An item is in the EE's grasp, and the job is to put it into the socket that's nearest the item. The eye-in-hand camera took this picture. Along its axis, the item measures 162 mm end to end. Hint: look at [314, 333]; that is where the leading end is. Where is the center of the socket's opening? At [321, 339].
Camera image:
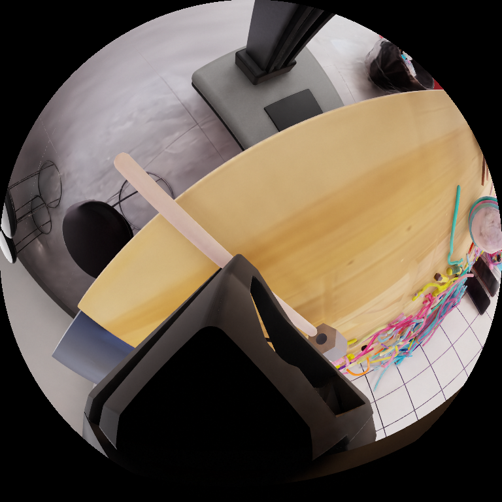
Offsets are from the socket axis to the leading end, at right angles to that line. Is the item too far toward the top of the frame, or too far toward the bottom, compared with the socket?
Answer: Too far toward the top

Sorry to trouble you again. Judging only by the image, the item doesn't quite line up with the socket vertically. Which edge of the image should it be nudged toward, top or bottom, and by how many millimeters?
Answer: Bottom, 5.7 mm

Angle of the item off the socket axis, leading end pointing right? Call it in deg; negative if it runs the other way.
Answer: 0

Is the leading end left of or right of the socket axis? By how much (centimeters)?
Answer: 0.36 cm left

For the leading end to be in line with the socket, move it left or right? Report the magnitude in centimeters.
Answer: 0.36 cm right

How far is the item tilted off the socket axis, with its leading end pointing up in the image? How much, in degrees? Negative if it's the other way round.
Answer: -3
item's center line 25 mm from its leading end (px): [299, 321]
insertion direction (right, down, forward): [0.64, 0.61, 0.47]
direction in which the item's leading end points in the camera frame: [0.64, 0.63, 0.43]
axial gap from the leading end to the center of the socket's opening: 0.39 cm
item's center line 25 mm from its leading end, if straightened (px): [300, 323]
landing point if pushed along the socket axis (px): [315, 334]
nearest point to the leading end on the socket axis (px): [319, 337]
